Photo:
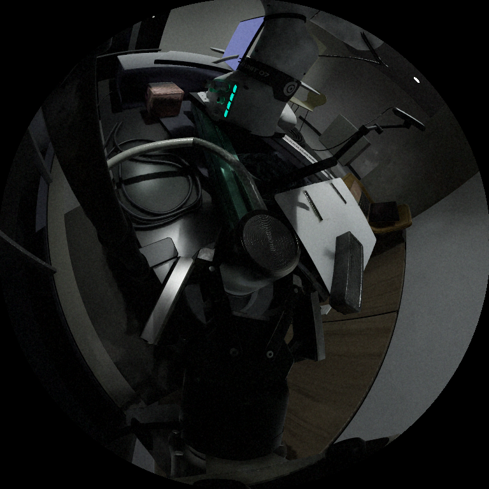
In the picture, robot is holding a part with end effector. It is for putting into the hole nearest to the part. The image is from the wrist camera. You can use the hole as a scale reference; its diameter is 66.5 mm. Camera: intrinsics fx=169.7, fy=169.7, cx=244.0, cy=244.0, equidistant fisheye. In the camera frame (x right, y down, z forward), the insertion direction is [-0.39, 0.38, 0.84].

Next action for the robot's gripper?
Shift the part 15.4 mm toward the bottom of the picture. Then guide it straight in.
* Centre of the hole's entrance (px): [232, 284]
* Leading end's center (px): [237, 268]
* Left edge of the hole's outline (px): [203, 281]
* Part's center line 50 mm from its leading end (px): [259, 250]
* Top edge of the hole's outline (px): [233, 256]
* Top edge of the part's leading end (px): [237, 241]
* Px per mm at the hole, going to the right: 0.8
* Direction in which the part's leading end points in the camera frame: [-0.40, 0.41, 0.82]

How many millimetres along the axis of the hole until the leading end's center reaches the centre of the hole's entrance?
Can't tell exactly at this size: roughly 6 to 26 mm. A closer look would help.
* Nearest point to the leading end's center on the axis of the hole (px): [236, 281]
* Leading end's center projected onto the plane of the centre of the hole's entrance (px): [233, 271]
